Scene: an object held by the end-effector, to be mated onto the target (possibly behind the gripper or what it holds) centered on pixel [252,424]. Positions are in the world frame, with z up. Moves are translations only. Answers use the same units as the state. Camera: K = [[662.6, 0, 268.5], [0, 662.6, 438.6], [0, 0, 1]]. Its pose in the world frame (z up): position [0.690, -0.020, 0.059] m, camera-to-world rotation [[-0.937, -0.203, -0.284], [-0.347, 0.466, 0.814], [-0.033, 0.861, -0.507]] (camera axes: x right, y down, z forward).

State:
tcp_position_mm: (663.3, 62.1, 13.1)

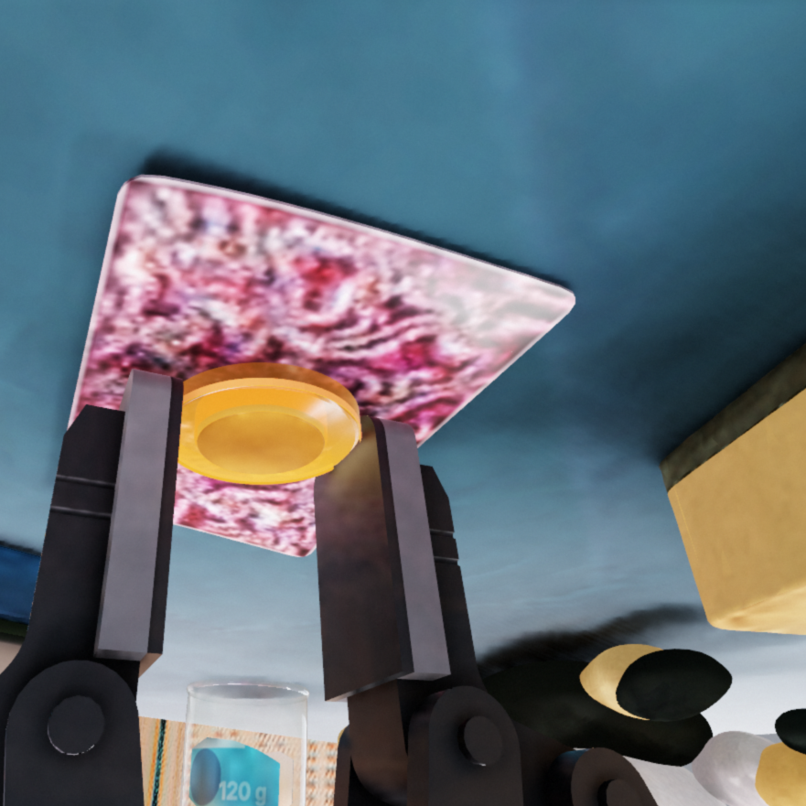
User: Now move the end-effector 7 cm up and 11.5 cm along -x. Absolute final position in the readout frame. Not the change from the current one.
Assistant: (548.3, 62.1, 83.1)

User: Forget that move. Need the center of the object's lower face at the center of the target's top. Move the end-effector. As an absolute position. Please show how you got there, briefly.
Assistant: Now at (663.3, 62.1, 13.1)
Move by (-1.4, 8.4, -3.4)
x: 663.3 - 1.4 = 661.9
y: 62.1 + 8.4 = 70.5
z: 13.1 - 3.4 = 9.7
=> (661.9, 70.5, 9.7)
